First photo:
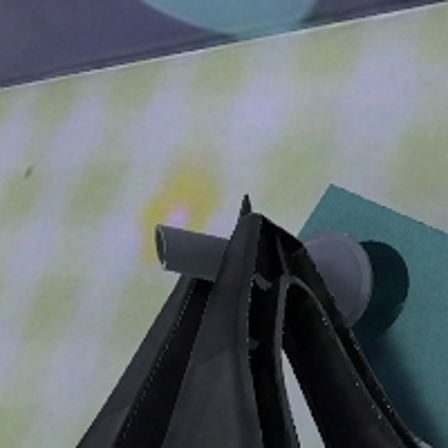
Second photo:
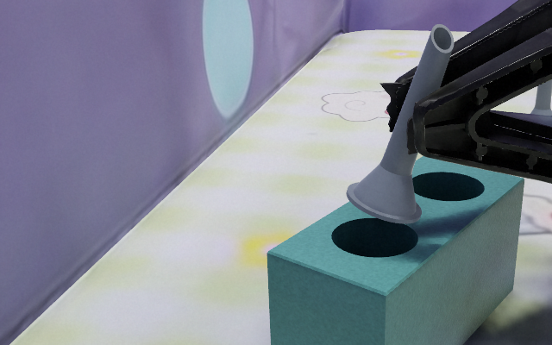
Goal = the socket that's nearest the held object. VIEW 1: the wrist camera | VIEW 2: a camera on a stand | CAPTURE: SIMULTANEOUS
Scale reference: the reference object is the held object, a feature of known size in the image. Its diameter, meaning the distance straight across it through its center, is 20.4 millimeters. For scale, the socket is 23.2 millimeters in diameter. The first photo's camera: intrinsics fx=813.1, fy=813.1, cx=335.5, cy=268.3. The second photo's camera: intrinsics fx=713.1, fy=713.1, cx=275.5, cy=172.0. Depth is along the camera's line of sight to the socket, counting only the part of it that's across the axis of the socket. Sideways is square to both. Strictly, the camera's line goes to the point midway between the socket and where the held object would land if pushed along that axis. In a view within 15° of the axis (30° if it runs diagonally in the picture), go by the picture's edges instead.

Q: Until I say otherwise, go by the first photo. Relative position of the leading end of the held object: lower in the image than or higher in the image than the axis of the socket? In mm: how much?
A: lower, 2.2 mm

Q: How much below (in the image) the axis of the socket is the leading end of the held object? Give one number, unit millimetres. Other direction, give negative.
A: 2.2

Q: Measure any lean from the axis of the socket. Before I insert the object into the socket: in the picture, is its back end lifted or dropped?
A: Dropped

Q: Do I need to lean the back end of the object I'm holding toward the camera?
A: No.

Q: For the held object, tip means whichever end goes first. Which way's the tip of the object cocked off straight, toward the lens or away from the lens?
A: Away

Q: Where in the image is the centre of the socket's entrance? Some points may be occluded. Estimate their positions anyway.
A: (357, 292)

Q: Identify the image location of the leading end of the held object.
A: (325, 283)

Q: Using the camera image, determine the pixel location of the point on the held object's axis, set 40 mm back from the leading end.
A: (186, 252)

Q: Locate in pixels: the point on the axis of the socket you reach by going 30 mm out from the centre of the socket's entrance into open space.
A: (271, 226)

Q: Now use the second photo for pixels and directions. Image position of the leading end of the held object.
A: (383, 203)

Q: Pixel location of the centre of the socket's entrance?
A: (374, 236)

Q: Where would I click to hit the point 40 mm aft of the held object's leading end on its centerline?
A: (434, 60)

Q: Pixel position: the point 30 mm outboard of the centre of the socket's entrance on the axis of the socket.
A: (376, 131)

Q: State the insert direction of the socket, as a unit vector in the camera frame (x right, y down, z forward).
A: [0.03, 0.93, 0.38]

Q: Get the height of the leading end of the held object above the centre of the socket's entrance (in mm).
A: 10.2 mm

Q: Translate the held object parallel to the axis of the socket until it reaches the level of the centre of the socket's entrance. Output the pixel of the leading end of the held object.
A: (382, 238)

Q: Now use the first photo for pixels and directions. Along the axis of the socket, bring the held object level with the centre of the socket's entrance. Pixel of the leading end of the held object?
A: (352, 302)

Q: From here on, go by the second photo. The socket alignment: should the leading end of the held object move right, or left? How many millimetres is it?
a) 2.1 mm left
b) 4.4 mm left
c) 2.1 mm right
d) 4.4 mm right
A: a

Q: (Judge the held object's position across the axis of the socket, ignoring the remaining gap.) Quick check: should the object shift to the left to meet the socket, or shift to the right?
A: It should shift to the left.
